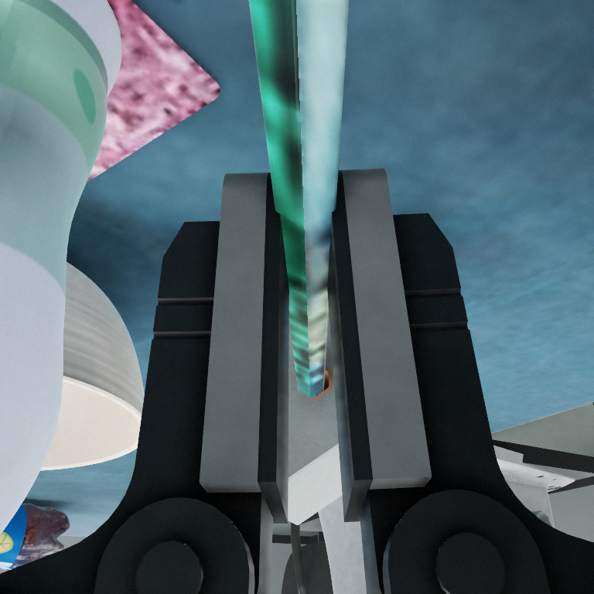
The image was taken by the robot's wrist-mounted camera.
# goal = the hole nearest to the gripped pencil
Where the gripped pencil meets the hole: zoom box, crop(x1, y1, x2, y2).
crop(230, 320, 330, 420)
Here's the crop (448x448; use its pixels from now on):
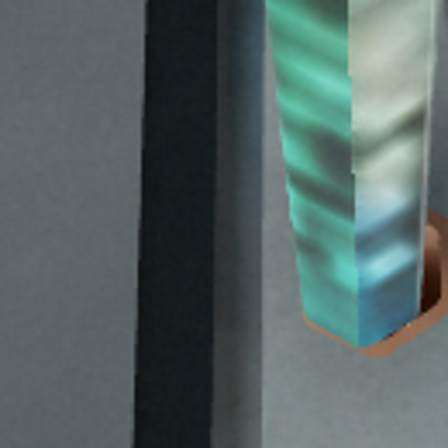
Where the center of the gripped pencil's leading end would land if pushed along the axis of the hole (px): [376, 304]
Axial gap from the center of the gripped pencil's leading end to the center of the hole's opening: 3.4 mm
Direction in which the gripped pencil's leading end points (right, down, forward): [0.03, 0.37, 0.93]
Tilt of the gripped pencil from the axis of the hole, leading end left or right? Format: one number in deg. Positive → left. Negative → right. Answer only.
15
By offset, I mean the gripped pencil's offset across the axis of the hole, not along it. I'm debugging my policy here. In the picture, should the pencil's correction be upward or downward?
Upward
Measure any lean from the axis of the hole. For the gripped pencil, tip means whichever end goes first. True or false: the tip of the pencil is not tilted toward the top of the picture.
False
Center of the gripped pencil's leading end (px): [361, 285]
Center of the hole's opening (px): [377, 271]
